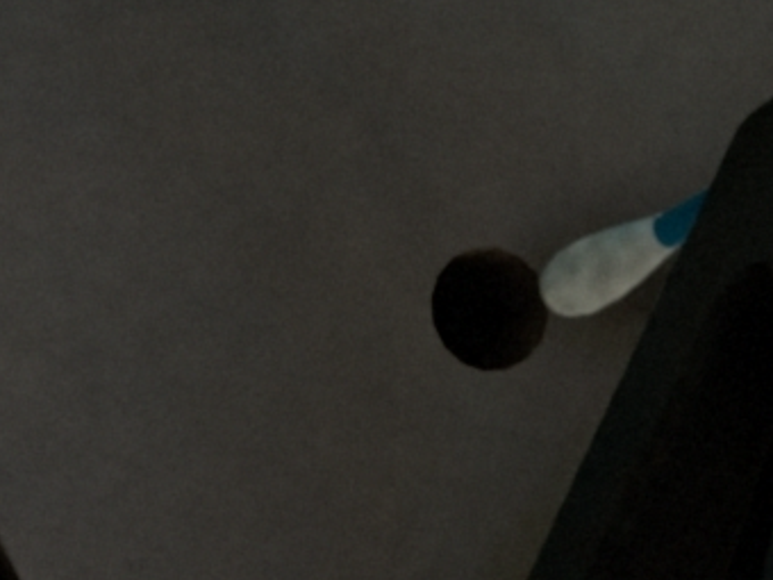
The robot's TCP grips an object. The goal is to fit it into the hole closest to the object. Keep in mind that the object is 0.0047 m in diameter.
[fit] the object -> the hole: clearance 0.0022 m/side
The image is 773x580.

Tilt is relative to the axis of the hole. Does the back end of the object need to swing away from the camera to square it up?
No
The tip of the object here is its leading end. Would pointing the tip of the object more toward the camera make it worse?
Yes
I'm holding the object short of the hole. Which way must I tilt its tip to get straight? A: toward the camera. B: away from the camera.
B
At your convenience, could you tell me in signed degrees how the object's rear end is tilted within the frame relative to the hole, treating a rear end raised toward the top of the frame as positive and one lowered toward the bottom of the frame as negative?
+5.9°
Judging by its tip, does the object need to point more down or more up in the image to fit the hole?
up
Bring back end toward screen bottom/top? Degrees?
Toward screen bottom, 5.9°
